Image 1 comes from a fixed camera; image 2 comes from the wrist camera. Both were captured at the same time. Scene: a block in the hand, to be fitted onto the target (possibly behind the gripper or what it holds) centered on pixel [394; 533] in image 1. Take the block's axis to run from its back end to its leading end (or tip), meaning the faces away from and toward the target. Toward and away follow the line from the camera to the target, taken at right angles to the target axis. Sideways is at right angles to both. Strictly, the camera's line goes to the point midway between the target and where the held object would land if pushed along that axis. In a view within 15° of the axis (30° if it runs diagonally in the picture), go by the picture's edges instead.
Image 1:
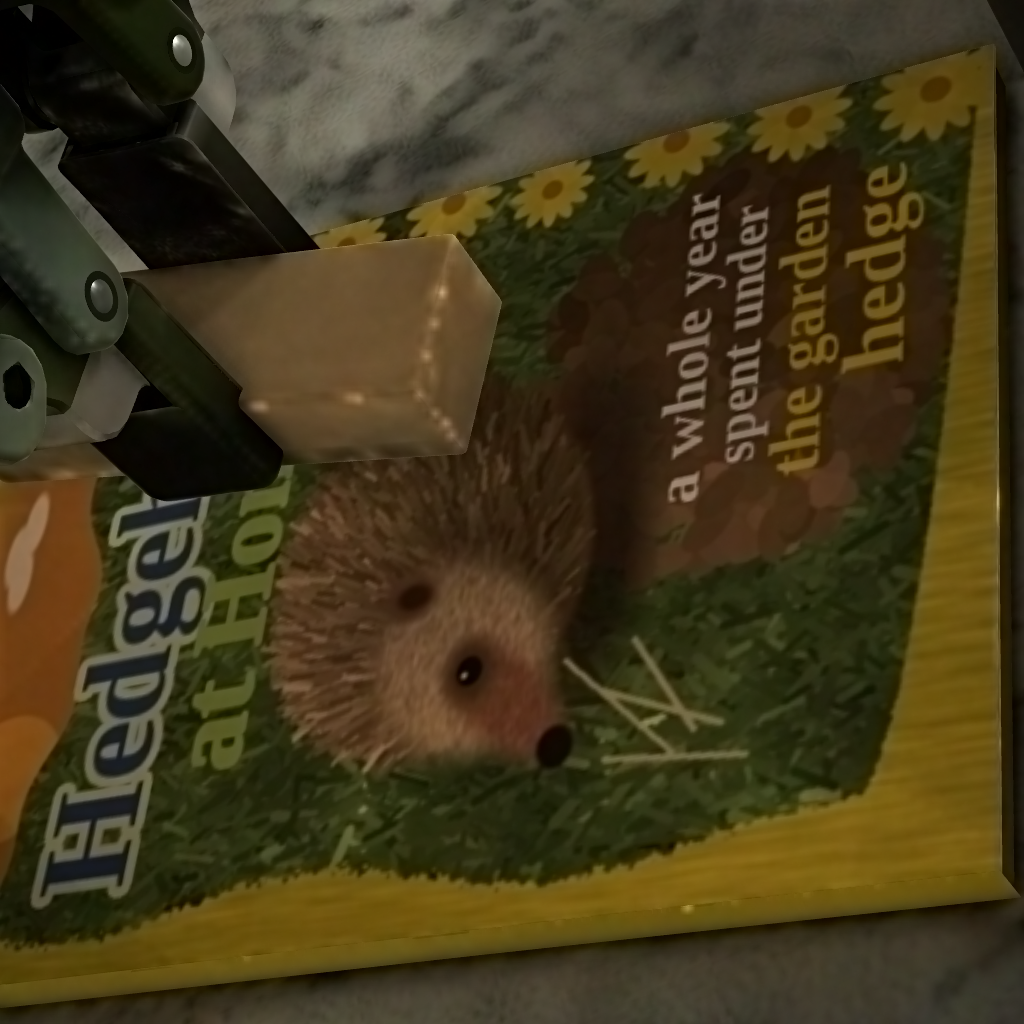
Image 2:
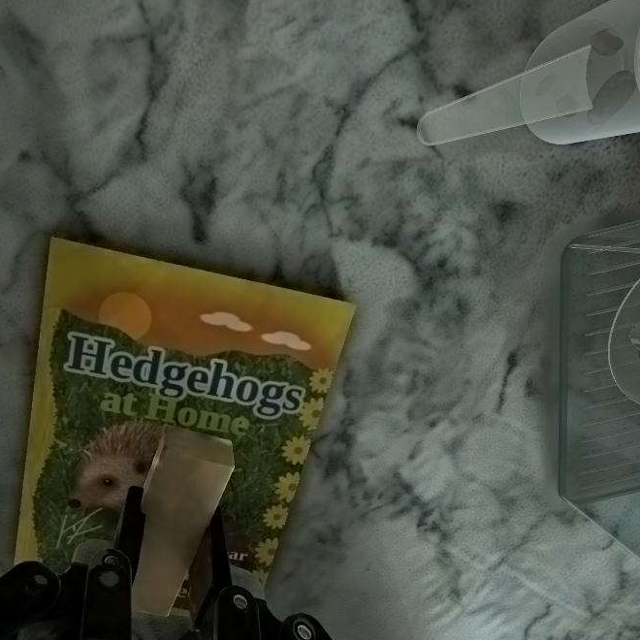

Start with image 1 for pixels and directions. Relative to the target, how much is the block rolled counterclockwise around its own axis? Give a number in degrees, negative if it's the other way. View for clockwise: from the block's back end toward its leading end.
-6.6

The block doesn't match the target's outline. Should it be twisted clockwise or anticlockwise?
anticlockwise

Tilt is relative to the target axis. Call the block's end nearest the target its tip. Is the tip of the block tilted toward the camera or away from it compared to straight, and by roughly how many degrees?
Away from the camera, 2.4°

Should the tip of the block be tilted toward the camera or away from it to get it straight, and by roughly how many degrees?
Toward the camera, 2.4°

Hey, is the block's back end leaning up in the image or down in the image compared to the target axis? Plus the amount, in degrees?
up, 3.3°

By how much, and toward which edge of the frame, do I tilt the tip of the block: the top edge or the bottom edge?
3.3° toward the top edge
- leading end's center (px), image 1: (246, 397)
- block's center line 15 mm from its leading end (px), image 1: (190, 333)
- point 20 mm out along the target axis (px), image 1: (323, 463)
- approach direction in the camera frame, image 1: [0.47, 0.51, 0.72]
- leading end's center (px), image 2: (168, 509)
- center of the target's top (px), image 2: (167, 462)
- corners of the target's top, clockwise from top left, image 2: (50, 235), (357, 303), (252, 625), (9, 595)
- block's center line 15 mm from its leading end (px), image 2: (166, 540)
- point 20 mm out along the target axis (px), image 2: (165, 489)
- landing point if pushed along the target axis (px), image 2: (172, 458)
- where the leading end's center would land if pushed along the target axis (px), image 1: (379, 527)
